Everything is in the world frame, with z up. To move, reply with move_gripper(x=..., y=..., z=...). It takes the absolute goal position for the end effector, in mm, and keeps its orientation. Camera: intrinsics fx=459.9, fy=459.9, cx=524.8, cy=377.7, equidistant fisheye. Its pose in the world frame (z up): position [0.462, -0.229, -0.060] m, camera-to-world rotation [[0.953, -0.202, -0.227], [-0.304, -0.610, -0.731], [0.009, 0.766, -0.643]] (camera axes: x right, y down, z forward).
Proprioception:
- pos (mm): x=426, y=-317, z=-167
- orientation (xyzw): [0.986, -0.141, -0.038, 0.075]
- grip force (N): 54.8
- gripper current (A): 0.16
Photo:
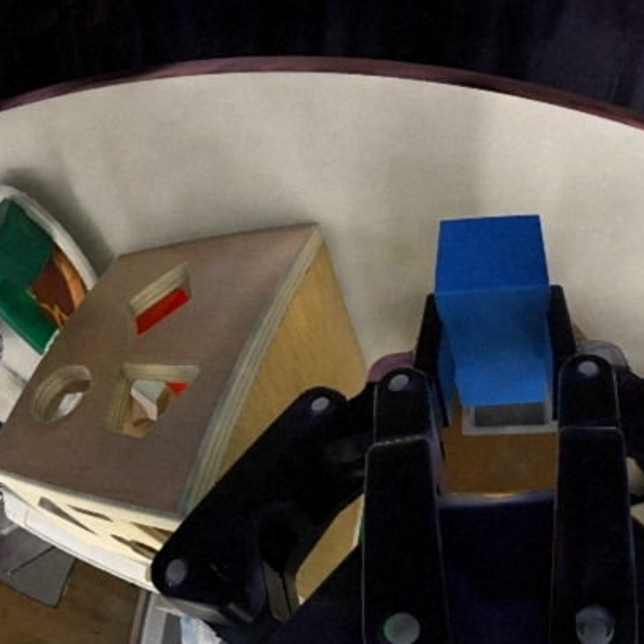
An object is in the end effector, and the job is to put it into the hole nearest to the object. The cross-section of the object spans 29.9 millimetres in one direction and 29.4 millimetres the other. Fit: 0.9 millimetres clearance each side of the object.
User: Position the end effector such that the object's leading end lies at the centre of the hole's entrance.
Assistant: move_gripper(x=423, y=-335, z=-171)
